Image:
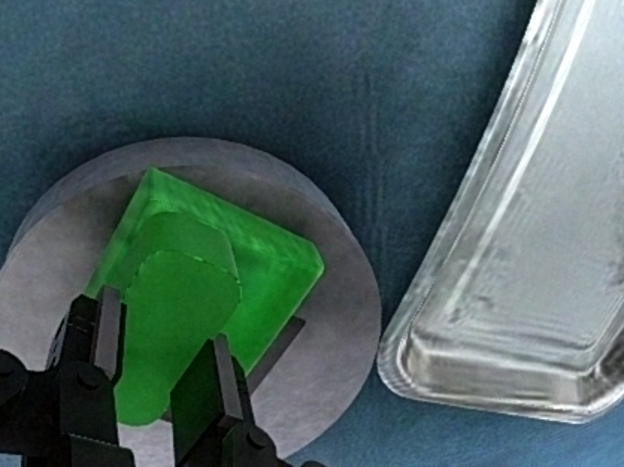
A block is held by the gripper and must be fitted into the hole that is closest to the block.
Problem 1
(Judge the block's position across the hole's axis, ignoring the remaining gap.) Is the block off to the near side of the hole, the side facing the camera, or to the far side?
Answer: near
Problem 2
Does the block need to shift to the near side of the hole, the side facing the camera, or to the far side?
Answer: far
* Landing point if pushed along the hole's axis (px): (189, 278)
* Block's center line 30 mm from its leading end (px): (195, 332)
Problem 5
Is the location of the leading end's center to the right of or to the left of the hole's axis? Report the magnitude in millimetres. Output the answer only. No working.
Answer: Right, 4 mm
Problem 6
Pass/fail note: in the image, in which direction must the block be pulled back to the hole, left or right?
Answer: Left
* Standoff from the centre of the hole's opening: 2 mm
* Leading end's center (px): (189, 281)
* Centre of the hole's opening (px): (186, 357)
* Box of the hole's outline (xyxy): [72, 253, 307, 438]
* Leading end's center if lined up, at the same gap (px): (187, 360)
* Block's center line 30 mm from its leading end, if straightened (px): (195, 332)
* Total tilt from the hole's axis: 0 degrees
